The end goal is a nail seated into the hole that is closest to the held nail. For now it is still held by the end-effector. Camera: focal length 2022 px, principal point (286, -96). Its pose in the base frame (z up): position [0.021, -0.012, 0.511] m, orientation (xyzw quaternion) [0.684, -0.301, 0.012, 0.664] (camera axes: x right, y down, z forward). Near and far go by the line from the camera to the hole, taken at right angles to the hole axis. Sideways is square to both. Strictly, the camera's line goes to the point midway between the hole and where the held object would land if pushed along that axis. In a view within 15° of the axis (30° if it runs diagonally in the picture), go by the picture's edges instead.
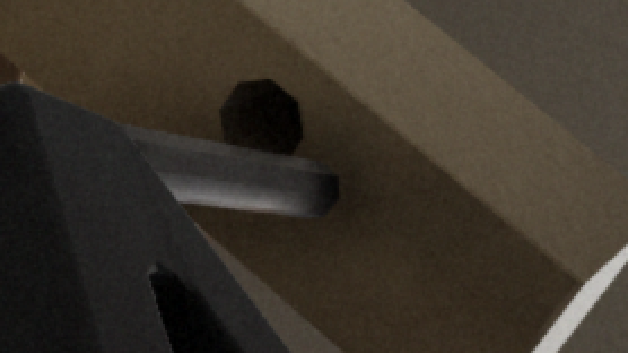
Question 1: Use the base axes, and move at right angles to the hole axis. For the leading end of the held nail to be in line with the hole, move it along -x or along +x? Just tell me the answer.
-x
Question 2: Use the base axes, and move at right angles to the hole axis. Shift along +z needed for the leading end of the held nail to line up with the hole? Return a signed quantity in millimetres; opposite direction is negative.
-8
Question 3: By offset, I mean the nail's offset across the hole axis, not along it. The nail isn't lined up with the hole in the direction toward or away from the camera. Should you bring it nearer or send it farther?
Farther
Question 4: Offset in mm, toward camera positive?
3 mm
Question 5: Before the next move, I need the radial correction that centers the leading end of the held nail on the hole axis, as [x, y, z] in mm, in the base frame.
[-3.4, 0.0, -7.8]
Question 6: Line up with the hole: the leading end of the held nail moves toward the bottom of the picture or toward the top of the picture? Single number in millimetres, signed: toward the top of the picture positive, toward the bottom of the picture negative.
8
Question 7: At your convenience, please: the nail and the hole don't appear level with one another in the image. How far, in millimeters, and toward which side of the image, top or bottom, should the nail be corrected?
Toward the top, 8 mm
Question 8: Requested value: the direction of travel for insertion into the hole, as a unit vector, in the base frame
[0.00, -1.00, 0.00]
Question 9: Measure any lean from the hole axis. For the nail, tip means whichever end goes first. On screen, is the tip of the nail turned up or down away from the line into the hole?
down
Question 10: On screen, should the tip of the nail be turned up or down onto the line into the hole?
up
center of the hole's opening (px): (261, 123)
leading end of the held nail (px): (316, 190)
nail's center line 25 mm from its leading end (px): (195, 171)
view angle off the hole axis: 26°
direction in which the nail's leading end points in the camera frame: [0.41, 0.19, 0.89]
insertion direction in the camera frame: [0.40, -0.06, 0.92]
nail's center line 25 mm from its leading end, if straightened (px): (199, 249)
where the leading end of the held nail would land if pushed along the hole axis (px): (324, 186)
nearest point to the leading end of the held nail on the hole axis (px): (252, 127)
